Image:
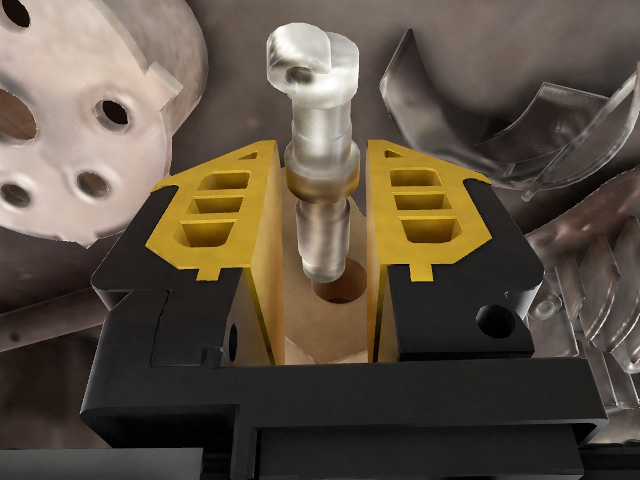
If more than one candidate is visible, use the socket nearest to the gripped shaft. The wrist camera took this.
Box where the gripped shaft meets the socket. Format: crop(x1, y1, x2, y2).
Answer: crop(240, 140, 460, 360)
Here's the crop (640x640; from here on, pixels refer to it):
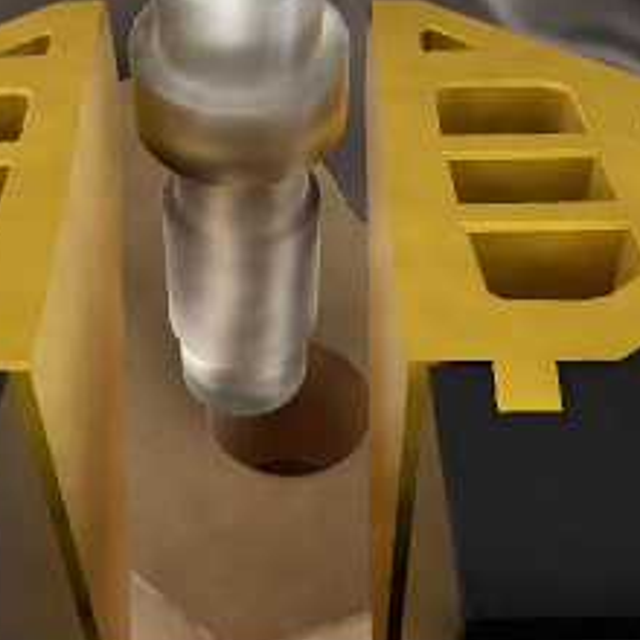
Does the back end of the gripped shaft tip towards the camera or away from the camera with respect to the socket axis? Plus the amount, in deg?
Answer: 0 degrees
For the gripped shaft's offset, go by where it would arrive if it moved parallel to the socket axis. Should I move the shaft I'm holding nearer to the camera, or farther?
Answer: I should move it nearer.
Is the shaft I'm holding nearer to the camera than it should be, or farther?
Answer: It's farther than it should be.
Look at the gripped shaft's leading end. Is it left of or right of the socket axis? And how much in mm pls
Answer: Left, 5.1 mm
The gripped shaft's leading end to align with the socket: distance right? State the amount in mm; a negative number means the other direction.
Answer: 5.1
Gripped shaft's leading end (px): [244, 369]
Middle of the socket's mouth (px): [288, 405]
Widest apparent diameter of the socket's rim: 166 px
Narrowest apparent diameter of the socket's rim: 138 px
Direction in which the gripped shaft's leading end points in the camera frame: [0.01, 0.64, 0.77]
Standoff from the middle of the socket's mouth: 3.0 mm
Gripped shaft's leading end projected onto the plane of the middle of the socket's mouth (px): [244, 384]
